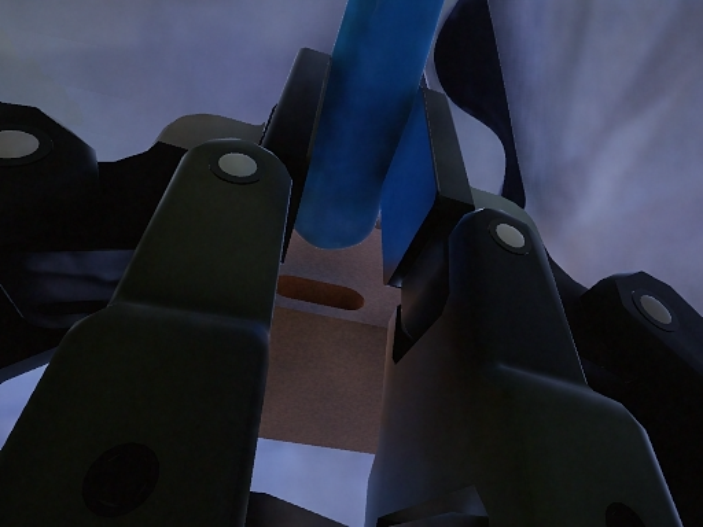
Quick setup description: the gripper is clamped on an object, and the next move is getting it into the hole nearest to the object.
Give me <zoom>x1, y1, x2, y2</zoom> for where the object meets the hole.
<zoom>120, 0, 530, 410</zoom>
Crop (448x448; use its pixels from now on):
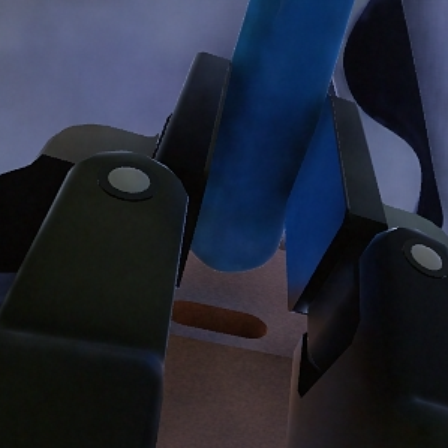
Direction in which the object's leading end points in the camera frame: [-0.27, 0.67, 0.69]
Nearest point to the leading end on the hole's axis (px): (222, 298)
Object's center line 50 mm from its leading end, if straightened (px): (276, 52)
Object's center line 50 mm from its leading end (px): (282, 65)
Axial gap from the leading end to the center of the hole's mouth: 6 mm
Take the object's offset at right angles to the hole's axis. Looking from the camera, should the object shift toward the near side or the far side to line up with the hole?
Near side
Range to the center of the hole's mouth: 9.6 cm
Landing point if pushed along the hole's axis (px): (215, 287)
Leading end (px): (220, 268)
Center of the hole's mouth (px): (216, 318)
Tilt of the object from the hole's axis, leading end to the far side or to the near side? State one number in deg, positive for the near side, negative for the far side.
-15
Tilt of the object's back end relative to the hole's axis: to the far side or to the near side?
Near side
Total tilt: 15 degrees
